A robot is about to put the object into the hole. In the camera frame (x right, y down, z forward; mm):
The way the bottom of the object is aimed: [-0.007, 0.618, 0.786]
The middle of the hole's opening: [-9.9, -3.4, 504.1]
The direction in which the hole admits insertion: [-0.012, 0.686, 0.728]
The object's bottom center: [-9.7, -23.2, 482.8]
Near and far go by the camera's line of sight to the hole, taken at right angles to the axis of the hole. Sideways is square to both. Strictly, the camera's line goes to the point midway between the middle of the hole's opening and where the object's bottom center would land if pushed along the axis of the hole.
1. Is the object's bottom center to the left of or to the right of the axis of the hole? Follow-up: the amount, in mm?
0.2 mm left
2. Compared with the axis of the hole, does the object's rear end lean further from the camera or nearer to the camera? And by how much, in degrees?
5° nearer
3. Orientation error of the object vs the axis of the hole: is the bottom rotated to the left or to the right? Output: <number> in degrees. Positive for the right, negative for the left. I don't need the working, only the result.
0
